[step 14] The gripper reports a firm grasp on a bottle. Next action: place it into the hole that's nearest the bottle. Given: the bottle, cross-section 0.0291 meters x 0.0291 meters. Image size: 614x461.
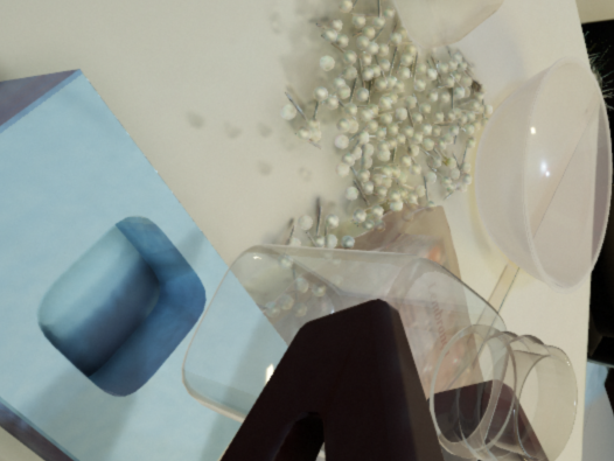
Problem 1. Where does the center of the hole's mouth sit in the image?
[131, 305]
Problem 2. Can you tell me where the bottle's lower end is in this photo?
[264, 337]
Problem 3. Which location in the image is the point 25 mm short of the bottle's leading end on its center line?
[356, 360]
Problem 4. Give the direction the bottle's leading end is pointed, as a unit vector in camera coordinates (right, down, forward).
[-0.72, 0.00, 0.69]
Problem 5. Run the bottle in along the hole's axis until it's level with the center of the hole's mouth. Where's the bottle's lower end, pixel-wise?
[144, 311]
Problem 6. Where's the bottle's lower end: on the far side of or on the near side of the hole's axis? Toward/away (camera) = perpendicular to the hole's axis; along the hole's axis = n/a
Far side
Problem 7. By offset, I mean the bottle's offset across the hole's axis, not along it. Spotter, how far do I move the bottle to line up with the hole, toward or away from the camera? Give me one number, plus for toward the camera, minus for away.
+3 mm
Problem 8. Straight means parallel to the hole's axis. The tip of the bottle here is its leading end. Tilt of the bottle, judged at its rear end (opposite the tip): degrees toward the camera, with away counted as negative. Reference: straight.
9°
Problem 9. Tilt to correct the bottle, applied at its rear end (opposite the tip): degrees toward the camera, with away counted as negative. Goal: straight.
-9°
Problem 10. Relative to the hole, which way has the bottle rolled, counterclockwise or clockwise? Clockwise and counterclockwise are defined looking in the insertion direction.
Counterclockwise
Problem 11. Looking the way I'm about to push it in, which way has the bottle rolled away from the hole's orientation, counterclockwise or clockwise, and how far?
Counterclockwise, 17°.
